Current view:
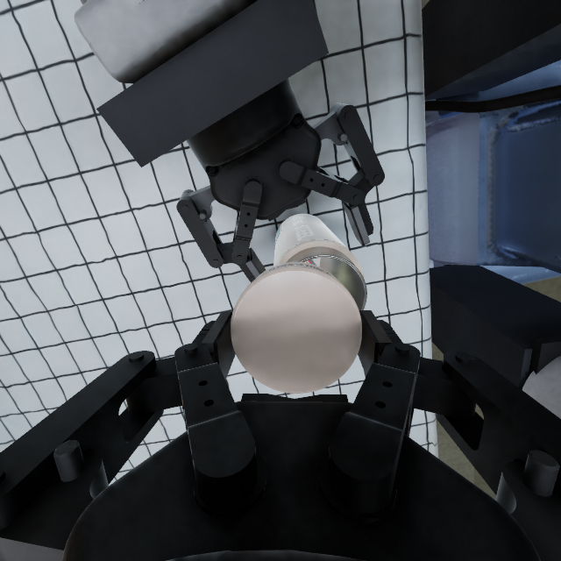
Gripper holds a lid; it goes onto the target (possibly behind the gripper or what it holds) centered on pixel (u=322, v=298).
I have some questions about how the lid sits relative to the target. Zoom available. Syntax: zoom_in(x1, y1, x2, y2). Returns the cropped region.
zoom_in(160, 140, 440, 420)
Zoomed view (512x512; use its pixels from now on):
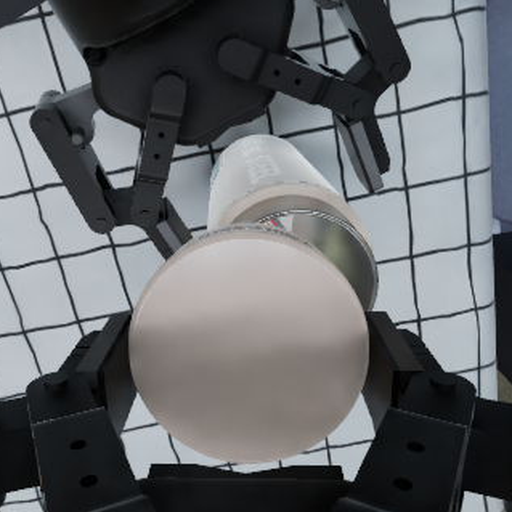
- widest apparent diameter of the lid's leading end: 205 px
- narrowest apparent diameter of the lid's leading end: 197 px
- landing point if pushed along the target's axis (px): (245, 303)
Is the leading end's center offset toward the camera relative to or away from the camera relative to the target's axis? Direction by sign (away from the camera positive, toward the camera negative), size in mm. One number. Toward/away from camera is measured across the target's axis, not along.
1.0
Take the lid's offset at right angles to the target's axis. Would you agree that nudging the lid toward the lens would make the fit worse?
No
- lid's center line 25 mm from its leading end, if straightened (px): (253, 368)
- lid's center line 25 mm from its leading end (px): (247, 350)
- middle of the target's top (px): (296, 289)
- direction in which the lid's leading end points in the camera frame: [0.06, -0.14, 0.99]
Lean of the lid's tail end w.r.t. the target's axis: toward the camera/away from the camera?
toward
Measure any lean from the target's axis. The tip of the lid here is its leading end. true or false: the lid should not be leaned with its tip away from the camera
true
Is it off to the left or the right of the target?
left
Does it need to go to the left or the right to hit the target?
right
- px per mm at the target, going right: 3.0
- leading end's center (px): (248, 324)
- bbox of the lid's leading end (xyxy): [147, 223, 351, 421]
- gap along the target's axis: 15.7 mm
